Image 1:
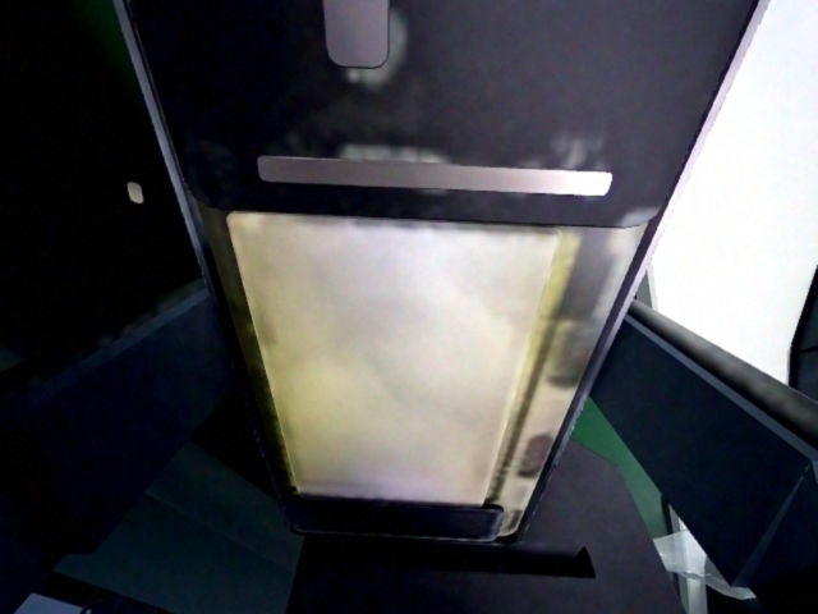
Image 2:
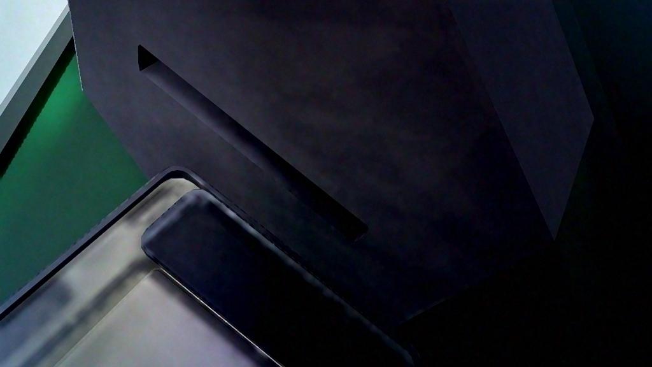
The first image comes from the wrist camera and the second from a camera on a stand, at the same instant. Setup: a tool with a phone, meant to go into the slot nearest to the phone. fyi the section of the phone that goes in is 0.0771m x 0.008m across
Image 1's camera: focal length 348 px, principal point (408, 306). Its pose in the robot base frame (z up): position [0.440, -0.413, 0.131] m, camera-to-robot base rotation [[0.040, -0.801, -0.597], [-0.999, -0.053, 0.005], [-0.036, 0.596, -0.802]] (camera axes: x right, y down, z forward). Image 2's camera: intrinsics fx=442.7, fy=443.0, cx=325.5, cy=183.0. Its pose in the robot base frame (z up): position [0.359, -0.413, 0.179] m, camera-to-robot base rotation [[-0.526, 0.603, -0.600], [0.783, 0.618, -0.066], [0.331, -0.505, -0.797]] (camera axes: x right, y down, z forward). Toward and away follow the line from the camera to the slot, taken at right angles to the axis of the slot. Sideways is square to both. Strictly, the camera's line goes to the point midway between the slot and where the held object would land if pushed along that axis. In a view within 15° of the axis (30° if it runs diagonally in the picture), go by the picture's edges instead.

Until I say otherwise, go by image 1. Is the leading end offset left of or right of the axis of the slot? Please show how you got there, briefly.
Leading end at (403, 528), slot at (483, 555)
Gap along the axis ≈ 17.3 mm
Pushed straight in, it lands at (402, 548)
Its miss has a component of 81.5 px left
Scale that way ≈ 2.84 px/mm
Offset = 81.5 / 2.84 = 28.7 mm
So: Left

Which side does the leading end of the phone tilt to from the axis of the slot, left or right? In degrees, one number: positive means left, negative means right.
-2

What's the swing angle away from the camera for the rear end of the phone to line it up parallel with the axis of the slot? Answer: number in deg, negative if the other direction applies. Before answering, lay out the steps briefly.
Leading end at (403, 528)
50 mm back along its center line: (409, 436)
If it were straight, that would be at (410, 446)
The difference has a component of 8.6 px away from the camera
At about 3.53 px/mm, that's 8.6 / 3.53 = 2.4 mm
Its rear end leans asin(2.4 / 50) = 3° that way, so its leading end points toward the camera
So: -3
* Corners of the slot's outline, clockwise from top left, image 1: (377, 532), (586, 545), (597, 578), (374, 565)
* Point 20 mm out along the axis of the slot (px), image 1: (493, 532)
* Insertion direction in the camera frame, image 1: [-0.04, 0.80, 0.60]
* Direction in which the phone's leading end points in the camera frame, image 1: [-0.04, 0.83, 0.55]
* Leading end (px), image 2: (296, 260)
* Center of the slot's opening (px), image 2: (247, 144)
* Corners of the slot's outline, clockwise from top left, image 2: (138, 42), (370, 228), (354, 244), (138, 70)
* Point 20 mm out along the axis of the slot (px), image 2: (196, 189)
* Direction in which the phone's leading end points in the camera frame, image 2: [0.54, -0.63, 0.56]
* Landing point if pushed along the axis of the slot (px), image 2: (333, 214)
